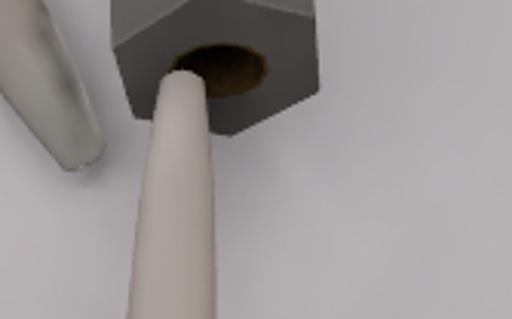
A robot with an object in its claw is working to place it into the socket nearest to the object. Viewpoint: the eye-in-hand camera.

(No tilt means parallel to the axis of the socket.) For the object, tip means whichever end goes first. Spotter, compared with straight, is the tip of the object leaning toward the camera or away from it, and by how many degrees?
Toward the camera, 4°

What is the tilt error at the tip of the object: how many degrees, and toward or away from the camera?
4° toward the camera

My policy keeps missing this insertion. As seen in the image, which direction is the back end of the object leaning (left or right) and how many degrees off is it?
Left, 4 degrees

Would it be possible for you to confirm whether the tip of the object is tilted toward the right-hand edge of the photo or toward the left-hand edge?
It is tilted toward the right-hand edge.

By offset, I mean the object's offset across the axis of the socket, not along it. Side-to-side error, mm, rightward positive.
-6.2 mm

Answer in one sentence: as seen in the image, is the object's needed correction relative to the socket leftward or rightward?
Its needed correction is rightward.
